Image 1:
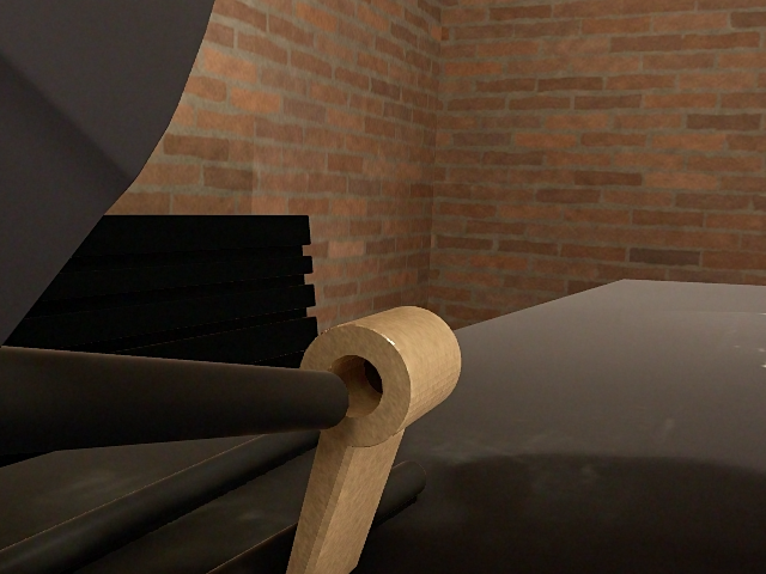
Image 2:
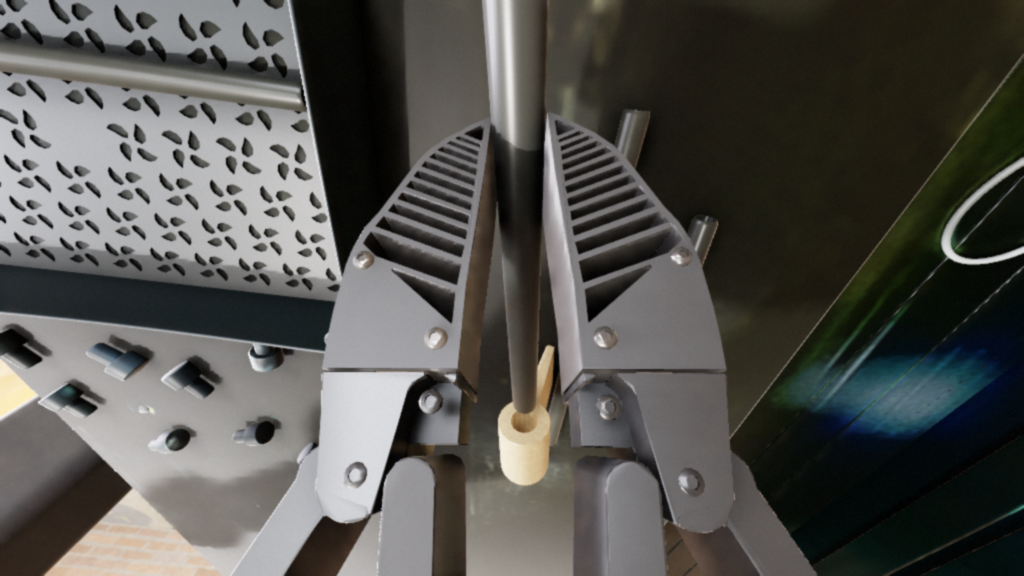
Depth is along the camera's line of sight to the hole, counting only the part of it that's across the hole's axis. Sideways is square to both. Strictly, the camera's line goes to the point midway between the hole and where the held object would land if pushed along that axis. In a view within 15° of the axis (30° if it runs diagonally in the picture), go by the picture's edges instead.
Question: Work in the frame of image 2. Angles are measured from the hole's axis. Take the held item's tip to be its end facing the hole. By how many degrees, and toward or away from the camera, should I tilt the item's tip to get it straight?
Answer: 12 degrees, toward the camera.
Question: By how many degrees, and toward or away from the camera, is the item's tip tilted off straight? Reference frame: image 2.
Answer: 12 degrees, away from the camera.
